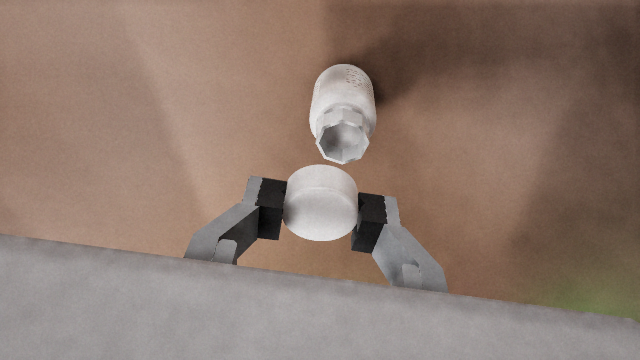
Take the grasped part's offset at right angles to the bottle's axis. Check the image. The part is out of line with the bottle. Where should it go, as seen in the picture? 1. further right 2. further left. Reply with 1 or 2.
1
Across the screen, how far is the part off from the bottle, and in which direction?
7.9 mm to the left
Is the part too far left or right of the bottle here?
left
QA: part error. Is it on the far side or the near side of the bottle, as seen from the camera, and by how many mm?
Far side, 6.7 mm
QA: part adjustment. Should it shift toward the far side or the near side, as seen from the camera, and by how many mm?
Near side, 6.7 mm
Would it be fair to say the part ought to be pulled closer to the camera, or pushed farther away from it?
pulled
